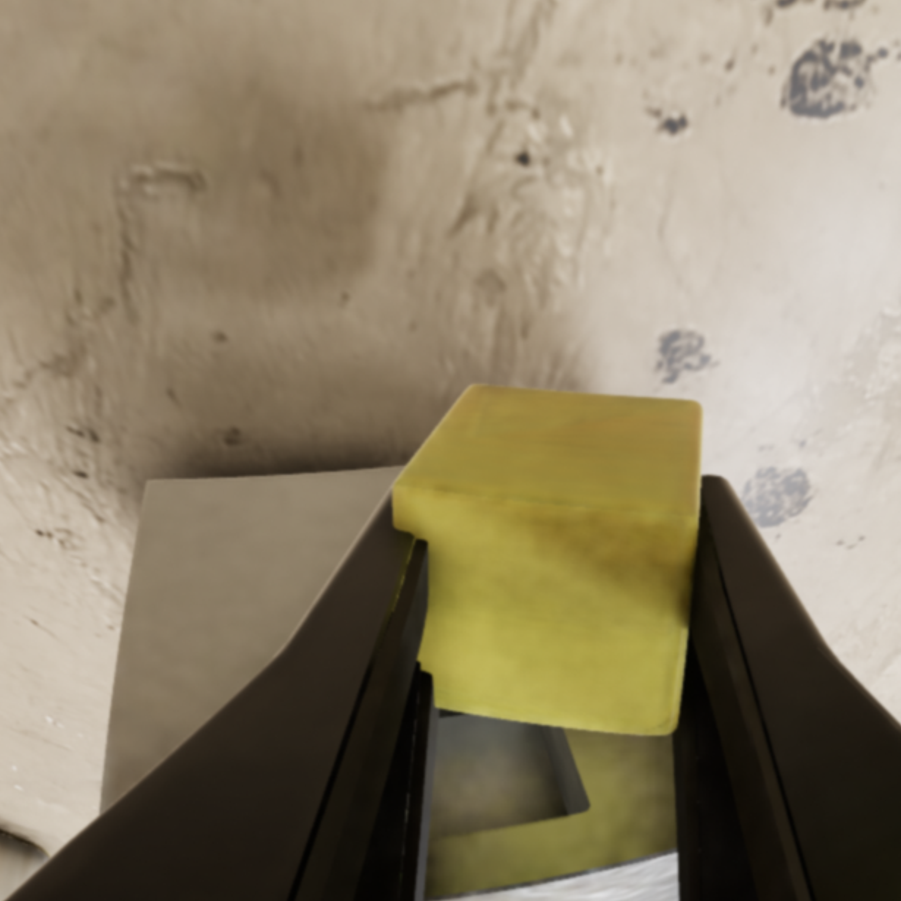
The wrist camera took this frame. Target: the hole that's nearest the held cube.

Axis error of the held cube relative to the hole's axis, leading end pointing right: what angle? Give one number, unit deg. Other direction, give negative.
0

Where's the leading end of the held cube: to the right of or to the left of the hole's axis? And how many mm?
right, 14.6 mm

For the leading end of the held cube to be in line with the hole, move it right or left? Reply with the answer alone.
left

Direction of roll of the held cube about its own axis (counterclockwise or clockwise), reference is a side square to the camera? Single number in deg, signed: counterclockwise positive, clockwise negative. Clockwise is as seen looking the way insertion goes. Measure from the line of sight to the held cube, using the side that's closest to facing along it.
-9

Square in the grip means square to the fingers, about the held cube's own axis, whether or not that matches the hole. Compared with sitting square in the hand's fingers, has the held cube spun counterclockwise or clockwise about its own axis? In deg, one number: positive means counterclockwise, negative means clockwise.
-10

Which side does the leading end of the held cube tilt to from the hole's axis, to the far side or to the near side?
near side

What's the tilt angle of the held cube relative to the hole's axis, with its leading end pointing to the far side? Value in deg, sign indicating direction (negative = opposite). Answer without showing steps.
-13

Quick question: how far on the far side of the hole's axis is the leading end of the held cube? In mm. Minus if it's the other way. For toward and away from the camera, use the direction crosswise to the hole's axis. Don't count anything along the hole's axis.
+0.6

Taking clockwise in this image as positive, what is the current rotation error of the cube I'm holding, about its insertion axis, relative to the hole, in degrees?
+25°

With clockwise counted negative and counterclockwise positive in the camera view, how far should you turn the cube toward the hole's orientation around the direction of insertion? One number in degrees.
+25°
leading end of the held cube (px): (560, 649)
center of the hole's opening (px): (447, 738)
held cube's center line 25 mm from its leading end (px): (564, 476)
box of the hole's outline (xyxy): [323, 640, 592, 847]
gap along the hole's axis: 20.5 mm
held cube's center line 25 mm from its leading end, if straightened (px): (567, 505)
